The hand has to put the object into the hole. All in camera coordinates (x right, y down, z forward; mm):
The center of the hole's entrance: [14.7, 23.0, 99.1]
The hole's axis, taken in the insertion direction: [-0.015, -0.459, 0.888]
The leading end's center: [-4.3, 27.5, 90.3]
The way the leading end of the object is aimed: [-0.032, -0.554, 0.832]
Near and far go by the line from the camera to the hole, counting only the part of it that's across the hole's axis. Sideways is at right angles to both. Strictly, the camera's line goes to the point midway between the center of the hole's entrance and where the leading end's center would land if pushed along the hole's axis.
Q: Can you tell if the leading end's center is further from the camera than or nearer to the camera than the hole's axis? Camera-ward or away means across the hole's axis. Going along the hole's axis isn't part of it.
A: Nearer
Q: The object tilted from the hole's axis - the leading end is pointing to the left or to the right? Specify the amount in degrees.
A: 0 degrees
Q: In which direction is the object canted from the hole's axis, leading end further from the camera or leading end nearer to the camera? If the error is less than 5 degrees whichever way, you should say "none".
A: Nearer
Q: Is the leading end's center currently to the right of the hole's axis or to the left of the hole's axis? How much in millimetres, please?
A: Left, 19 mm
